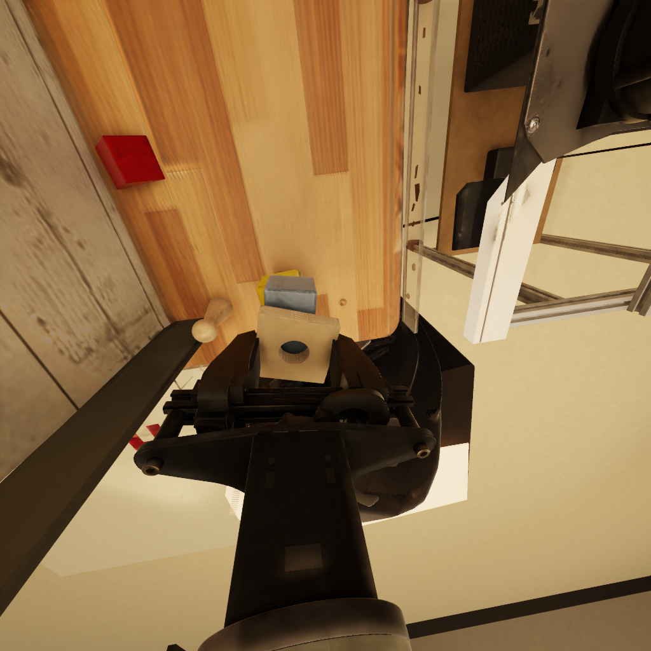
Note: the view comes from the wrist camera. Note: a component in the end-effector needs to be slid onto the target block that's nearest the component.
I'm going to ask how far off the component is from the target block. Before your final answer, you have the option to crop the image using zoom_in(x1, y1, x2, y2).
zoom_in(210, 270, 380, 440)
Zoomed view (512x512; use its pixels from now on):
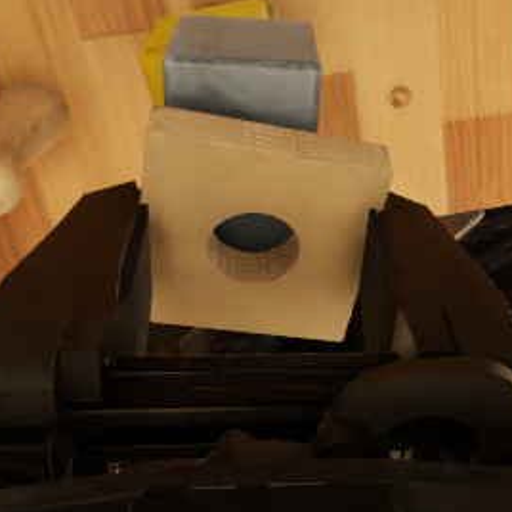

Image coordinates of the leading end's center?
[255, 218]

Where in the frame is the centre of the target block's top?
[240, 204]

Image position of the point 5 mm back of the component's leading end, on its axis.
[255, 234]

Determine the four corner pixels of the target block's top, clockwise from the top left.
[160, 56], [324, 63], [305, 324], [168, 323]

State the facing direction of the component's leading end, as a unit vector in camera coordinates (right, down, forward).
[-0.10, -0.56, 0.82]

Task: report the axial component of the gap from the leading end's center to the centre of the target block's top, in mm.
5 mm

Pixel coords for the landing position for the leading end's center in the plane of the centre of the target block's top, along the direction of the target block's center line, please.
[256, 204]

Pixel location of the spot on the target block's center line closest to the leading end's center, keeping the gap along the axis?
[240, 218]

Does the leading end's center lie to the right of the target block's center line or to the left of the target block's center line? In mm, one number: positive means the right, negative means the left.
3

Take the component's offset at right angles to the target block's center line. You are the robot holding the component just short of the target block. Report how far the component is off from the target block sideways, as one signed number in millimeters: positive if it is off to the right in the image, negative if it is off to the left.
+3 mm

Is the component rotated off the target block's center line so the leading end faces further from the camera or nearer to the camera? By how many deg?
Nearer, 7°

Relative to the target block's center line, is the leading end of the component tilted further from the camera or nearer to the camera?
Nearer

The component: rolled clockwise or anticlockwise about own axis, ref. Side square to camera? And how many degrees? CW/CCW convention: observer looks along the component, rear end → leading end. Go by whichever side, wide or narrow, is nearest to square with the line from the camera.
Clockwise, 8°

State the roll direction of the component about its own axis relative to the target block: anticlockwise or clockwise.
Clockwise

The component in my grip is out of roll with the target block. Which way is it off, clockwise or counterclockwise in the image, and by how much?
Clockwise, by 7°.
